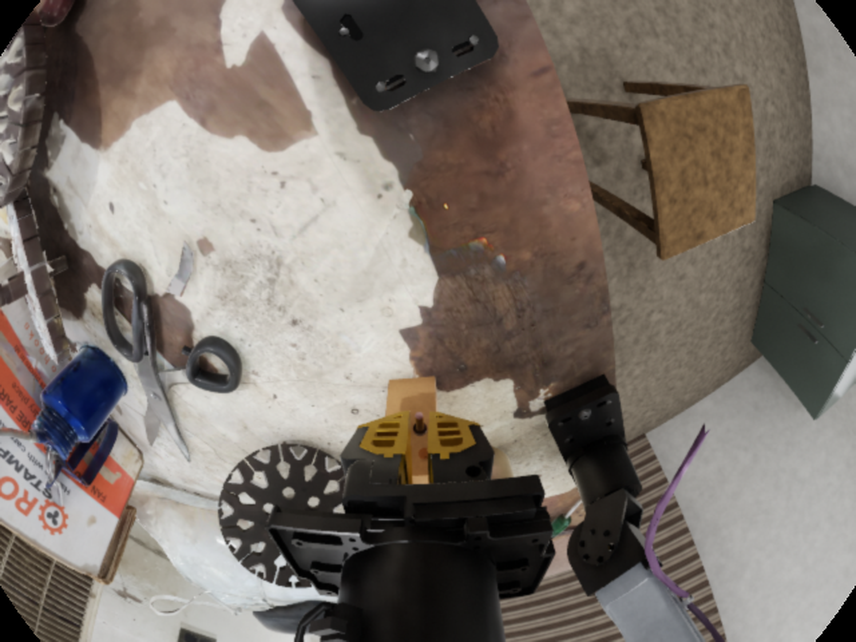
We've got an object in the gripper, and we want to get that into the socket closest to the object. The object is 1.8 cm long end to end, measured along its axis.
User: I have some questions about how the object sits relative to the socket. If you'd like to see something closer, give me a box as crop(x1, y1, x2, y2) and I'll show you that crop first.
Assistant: crop(360, 370, 500, 510)
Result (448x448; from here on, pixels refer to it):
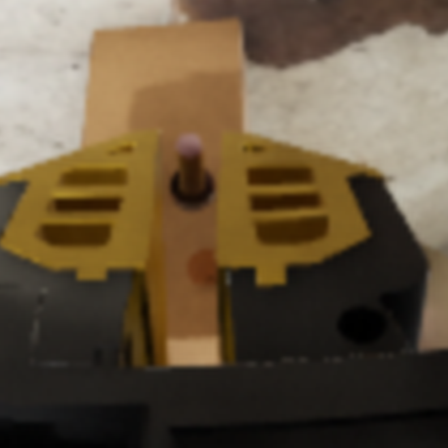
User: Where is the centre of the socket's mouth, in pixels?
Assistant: (208, 267)
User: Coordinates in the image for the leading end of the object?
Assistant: (192, 192)
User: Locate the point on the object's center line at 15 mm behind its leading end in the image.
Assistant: (188, 154)
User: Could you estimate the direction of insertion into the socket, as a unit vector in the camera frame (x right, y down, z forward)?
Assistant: [0.10, 0.80, 0.59]
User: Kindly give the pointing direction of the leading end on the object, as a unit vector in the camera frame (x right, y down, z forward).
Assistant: [0.02, 0.69, 0.72]
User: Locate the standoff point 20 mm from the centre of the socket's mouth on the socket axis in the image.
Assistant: (197, 212)
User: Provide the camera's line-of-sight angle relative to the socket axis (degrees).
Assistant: 33°
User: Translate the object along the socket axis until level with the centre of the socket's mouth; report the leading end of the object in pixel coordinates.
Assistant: (209, 277)
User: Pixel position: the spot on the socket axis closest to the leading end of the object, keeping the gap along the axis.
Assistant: (191, 180)
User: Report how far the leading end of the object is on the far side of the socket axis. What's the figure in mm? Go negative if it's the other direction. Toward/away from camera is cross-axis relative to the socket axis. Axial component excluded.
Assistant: -2.6
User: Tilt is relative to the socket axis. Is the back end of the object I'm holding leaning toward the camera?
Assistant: Yes.
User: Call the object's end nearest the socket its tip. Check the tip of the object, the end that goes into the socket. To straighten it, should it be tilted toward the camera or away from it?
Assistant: Toward the camera
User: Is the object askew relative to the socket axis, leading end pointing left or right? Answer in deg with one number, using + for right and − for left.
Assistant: -2
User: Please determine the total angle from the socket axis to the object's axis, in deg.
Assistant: 11°
